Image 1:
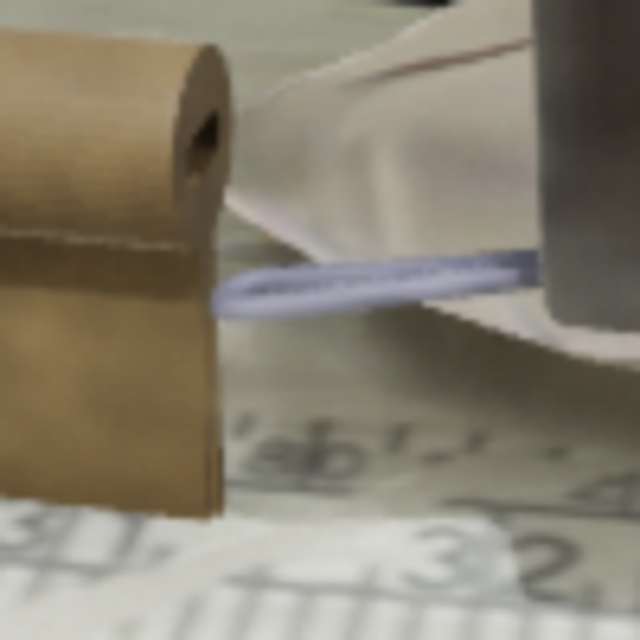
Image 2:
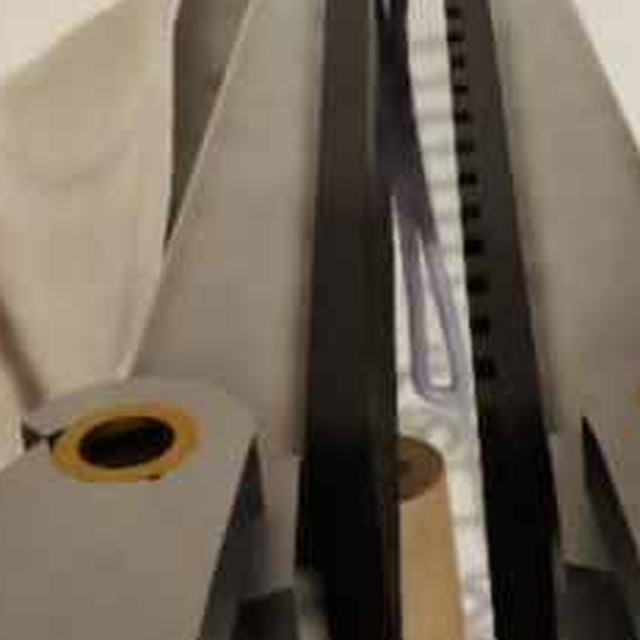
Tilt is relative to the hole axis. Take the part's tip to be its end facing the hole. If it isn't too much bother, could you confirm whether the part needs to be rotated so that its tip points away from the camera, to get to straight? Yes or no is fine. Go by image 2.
No
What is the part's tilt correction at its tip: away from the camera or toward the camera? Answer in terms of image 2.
The tip needs 11° toward the camera.
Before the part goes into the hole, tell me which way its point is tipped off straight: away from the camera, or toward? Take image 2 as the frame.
Away
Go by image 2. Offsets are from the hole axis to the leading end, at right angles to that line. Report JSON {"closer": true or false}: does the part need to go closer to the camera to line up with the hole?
{"closer": true}
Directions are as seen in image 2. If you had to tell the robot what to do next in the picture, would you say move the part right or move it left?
I'd say move it left.
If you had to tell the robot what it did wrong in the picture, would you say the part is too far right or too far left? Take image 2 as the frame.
I'd say it's too far right.
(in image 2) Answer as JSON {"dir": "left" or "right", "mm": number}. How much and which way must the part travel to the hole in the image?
{"dir": "left", "mm": 6.5}
